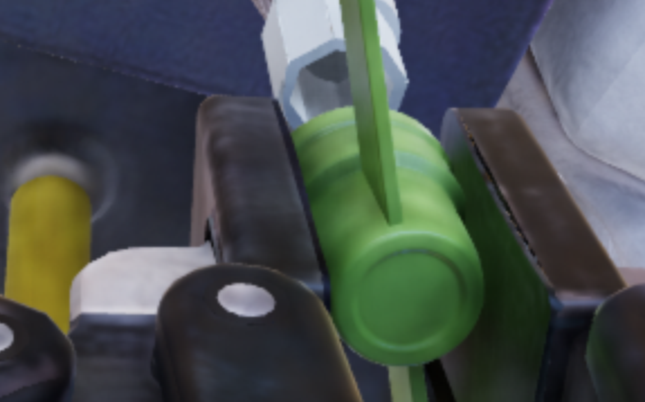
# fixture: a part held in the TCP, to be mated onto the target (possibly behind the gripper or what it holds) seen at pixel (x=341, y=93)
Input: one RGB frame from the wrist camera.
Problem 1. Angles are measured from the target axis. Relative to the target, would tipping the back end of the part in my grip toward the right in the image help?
No
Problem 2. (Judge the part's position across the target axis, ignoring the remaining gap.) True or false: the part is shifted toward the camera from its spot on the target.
False
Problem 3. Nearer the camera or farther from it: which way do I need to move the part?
Nearer the camera.
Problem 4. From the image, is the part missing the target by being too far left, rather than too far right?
Yes
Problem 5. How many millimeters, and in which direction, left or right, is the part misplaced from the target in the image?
1.1 mm, left
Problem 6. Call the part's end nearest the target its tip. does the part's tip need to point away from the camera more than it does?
no
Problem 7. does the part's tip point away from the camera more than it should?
yes
